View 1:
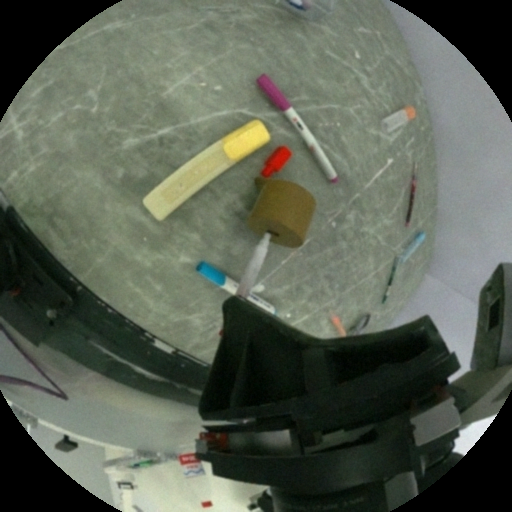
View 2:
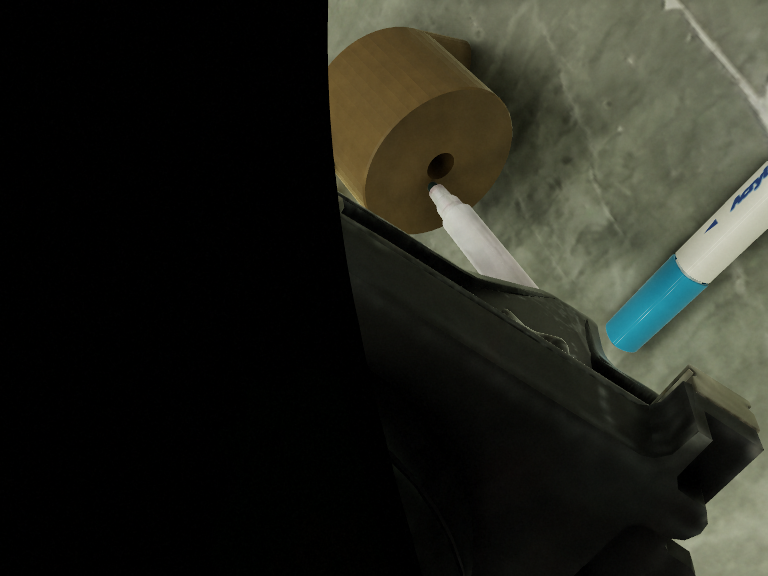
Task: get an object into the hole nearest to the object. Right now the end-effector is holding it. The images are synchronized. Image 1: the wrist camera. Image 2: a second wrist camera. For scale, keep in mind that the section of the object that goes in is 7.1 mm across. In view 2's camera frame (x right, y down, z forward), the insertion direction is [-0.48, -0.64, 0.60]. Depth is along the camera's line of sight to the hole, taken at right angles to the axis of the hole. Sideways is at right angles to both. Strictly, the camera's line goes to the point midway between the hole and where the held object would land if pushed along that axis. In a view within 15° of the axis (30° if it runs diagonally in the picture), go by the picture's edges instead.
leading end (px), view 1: (269, 230)
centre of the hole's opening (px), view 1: (274, 233)
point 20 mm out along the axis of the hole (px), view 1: (264, 256)
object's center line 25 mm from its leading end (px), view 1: (257, 258)
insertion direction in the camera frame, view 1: [0.40, -0.89, 0.21]
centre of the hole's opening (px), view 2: (440, 166)
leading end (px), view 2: (430, 183)
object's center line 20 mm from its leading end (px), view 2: (464, 226)
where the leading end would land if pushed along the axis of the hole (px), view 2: (429, 182)
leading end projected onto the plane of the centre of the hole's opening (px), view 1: (269, 229)

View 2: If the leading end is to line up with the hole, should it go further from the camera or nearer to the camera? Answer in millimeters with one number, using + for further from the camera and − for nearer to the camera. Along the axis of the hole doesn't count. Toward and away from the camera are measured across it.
-2.1

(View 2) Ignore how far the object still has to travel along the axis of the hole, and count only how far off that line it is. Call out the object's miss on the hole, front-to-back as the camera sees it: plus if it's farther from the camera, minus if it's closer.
+2.1 mm

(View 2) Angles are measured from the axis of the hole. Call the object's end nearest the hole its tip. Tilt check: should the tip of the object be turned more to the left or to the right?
left

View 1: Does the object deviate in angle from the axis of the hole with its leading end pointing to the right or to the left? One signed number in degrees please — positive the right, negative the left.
-1

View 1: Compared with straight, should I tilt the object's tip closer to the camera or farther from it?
Closer to the camera.

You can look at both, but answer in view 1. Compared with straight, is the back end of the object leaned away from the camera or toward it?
Toward the camera
